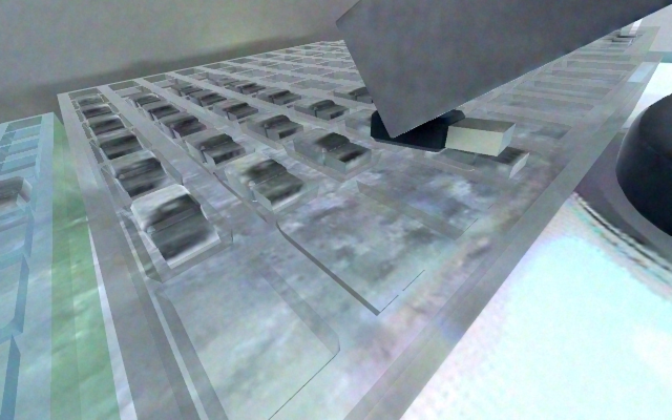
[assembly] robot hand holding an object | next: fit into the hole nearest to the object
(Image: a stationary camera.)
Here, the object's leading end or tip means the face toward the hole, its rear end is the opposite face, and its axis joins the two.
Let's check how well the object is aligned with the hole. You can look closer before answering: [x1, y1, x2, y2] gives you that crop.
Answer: [320, 30, 590, 300]
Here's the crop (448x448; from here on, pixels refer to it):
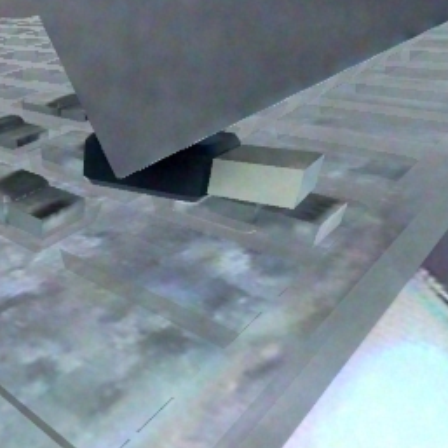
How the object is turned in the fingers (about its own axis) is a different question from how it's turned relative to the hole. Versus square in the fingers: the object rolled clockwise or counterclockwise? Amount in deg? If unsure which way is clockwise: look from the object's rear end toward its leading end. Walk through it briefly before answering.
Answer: Across its leading end, its midline runs from [100, 174] to [301, 208]
Square in the fingers, that would run from [89, 180] to [303, 199]
So it's rolled about 18° clockwise
So: 18° clockwise
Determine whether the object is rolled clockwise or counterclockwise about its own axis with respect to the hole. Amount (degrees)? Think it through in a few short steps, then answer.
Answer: Across its leading end, its midline runs from [100, 174] to [301, 208]
Matched to the hole, that would run from [109, 171] to [295, 212]
So it's rolled about 9° counterclockwise
So: 9° counterclockwise
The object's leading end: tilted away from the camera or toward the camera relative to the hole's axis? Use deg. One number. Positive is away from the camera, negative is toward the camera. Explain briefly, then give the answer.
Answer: Leading end at [189, 189]
10 mm back along its center line: [201, 114]
If it were straight, that would be at [199, 116]
The difference has a component of 3.9 px away from the camera
At about 2.31 px/mm, that's 3.9 / 2.31 = 1.7 mm
Its rear end leans asin(1.7 / 10) = 10° that way, so its leading end points toward the camera
So: -10
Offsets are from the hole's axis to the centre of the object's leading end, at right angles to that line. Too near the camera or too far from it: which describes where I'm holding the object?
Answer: Too near the camera.
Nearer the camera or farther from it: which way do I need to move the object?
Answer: Farther from it.
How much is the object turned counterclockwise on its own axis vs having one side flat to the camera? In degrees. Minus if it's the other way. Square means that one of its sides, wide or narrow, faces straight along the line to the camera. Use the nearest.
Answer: -20
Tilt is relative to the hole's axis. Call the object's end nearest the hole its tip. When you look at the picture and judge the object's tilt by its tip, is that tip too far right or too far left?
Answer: The tip is too far left.
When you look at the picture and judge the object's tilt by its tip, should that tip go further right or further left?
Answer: The tip should go further right.
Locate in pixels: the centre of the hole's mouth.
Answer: [168, 255]
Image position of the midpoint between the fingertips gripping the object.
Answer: [127, 65]
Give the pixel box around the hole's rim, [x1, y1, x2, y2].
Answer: [51, 205, 305, 332]
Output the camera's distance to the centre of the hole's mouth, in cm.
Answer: 7.9 cm
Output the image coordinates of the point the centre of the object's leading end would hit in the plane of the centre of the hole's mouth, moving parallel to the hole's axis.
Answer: [178, 263]
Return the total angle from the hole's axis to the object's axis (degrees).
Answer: 10
